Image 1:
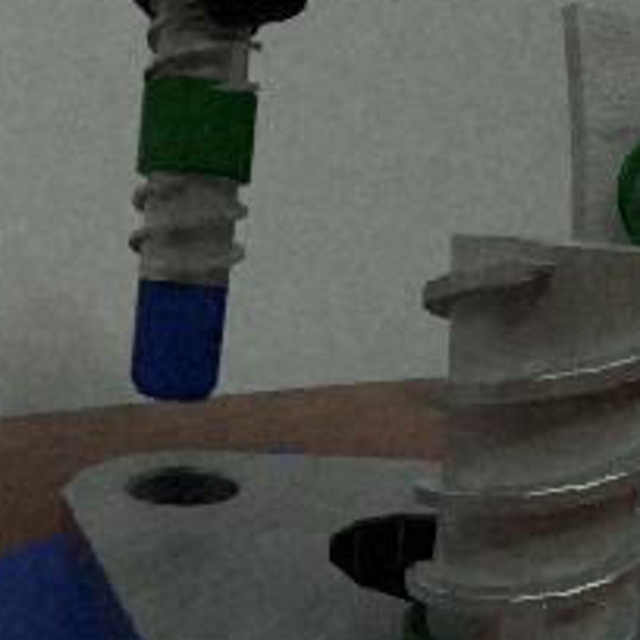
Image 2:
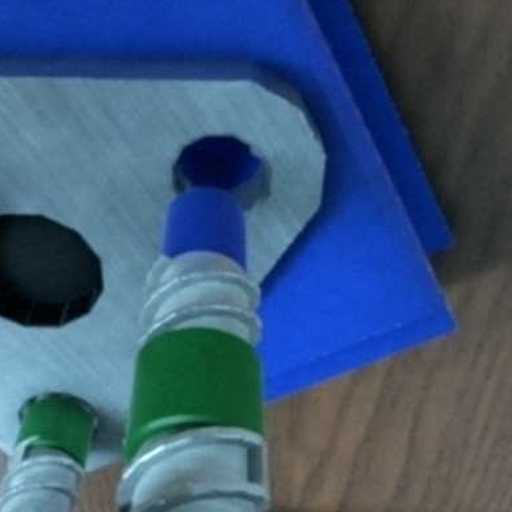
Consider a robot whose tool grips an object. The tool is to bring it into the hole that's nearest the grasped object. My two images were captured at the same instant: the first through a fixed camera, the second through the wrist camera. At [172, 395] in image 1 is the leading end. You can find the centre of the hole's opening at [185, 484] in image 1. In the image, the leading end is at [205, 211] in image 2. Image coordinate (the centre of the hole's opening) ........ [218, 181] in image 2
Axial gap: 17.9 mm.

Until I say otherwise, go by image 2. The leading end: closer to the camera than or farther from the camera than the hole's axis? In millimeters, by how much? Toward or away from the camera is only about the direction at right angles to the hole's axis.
closer, 2.8 mm
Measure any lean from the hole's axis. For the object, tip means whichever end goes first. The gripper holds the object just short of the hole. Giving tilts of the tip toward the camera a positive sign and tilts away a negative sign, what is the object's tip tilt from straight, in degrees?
+8°
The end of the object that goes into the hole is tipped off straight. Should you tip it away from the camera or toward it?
away
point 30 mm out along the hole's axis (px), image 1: [180, 326]
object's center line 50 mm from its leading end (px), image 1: [198, 116]
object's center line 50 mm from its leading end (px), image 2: [196, 429]
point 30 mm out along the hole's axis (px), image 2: [217, 258]
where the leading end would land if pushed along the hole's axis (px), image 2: [207, 169]
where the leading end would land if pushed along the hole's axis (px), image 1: [174, 490]
